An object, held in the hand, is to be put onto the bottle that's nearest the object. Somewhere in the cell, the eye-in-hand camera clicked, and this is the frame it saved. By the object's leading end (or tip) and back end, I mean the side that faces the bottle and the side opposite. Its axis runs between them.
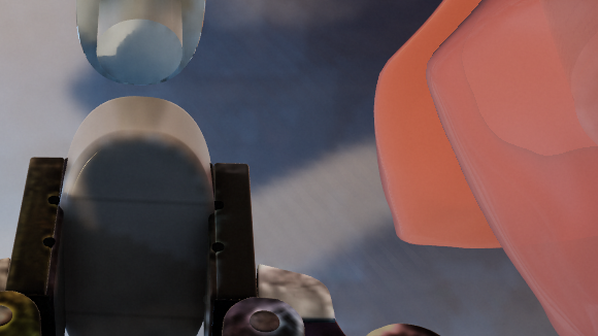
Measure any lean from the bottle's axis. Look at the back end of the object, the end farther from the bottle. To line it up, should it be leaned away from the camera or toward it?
Away

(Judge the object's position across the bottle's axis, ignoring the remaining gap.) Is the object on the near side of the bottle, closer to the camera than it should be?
No
